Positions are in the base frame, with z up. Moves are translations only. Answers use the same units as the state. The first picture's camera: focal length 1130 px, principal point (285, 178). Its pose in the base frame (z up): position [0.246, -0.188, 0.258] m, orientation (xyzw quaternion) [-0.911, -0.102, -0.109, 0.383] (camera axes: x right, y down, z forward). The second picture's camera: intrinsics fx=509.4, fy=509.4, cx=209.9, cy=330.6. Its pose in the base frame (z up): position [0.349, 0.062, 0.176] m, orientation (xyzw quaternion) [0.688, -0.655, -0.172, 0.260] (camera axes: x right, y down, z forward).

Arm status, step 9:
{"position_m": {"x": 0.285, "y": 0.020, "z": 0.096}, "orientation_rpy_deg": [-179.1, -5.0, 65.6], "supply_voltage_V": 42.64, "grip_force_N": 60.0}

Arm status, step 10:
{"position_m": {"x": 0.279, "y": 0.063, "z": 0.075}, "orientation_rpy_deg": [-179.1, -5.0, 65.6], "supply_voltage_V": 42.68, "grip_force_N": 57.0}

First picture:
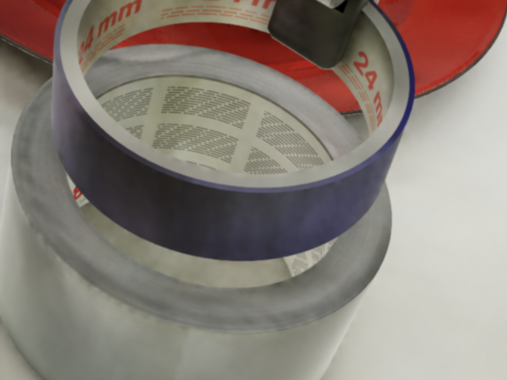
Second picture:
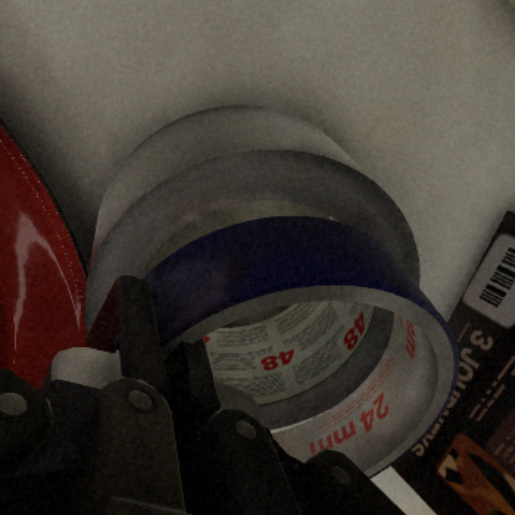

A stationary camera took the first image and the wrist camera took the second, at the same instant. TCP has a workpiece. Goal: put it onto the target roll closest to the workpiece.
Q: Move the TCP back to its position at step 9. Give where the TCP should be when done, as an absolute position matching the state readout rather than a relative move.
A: {"x": 0.285, "y": 0.020, "z": 0.096}

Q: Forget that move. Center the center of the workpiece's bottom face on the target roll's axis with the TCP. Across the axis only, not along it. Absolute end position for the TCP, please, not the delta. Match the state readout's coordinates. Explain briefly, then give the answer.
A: Now at {"x": 0.279, "y": 0.063, "z": 0.075}
Move by {"x": 0.000, "y": -0.001, "z": 0.000}
x: 0.279 + 0.000 = 0.279
y: 0.063 - 0.001 = 0.062
z: 0.075 + 0.000 = 0.075
Answer: {"x": 0.279, "y": 0.062, "z": 0.075}

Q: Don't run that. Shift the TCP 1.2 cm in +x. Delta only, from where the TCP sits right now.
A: {"x": 0.012, "y": 0.000, "z": 0.000}
